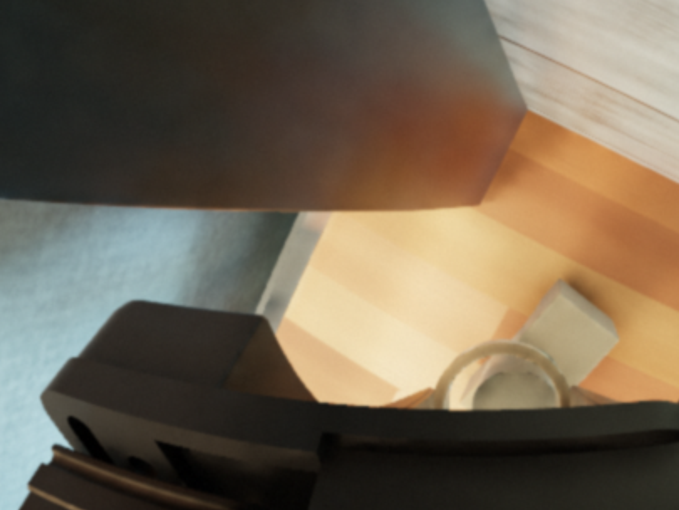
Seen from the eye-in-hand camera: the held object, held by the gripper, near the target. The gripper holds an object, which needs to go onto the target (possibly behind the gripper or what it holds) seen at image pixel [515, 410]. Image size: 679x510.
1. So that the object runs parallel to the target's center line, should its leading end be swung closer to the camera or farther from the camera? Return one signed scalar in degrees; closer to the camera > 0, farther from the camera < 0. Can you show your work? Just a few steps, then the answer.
If it were straight, the object would be seen about 25° from end-on
It's seen about 10° from end-on
Its rear end leans 25 - 10 = 15° closer to the camera, so its leading end points farther from the camera
Final answer: 15
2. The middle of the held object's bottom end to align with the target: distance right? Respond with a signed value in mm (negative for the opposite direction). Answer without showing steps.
4.7
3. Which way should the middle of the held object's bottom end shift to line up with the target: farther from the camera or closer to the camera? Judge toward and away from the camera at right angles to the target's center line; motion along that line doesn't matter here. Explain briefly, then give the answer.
Leading end at (502, 401), target at (515, 410)
Gap along the axis ≈ 5.4 mm
Pushed straight on, it lands at (504, 394)
Its miss has a component of 13.4 px closer to the camera
Scale that way ≈ 2.72 px/mm
Offset = 13.4 / 2.72 = 4.9 mm
Final answer: Farther
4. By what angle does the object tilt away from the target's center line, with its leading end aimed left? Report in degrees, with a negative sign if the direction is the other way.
3
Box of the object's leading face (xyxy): [437, 339, 566, 460]
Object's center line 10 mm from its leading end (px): (502, 407)
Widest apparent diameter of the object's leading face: 129 px
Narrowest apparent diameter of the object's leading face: 121 px
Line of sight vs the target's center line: 26°
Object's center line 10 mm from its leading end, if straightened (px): (498, 414)
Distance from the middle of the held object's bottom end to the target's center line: 6.8 mm
